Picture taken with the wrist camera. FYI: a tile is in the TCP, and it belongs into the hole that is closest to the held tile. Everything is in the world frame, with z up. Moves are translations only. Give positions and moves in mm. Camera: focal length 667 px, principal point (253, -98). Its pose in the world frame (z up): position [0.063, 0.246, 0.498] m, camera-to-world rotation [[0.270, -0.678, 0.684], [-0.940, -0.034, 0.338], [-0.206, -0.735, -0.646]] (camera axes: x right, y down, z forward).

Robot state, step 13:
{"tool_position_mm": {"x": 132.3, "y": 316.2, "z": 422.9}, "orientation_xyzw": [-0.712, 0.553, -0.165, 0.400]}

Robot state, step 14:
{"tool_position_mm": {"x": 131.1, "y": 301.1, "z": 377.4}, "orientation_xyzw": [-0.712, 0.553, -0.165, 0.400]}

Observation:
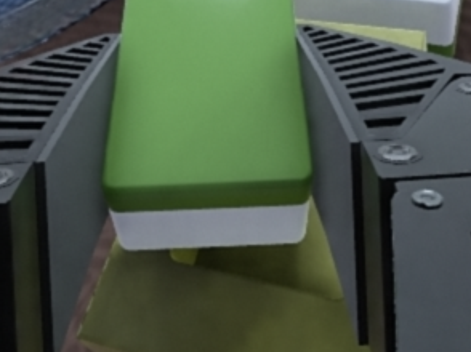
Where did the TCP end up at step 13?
{"x": 132.3, "y": 316.2, "z": 422.9}
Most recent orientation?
[-0.712, 0.553, -0.165, 0.400]
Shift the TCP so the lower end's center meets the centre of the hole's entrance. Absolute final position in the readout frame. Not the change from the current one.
{"x": 131.4, "y": 286.4, "z": 370.4}
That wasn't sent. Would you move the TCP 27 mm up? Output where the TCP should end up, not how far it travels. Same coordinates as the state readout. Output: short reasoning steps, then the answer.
Now at {"x": 131.1, "y": 301.1, "z": 377.4}
Move by {"x": 0.0, "y": 0.0, "z": 27.0}
x: 131.1 + 0.0 = 131.1
y: 301.1 + 0.0 = 301.1
z: 377.4 + 27.0 = 404.4
Answer: {"x": 131.1, "y": 301.1, "z": 404.4}
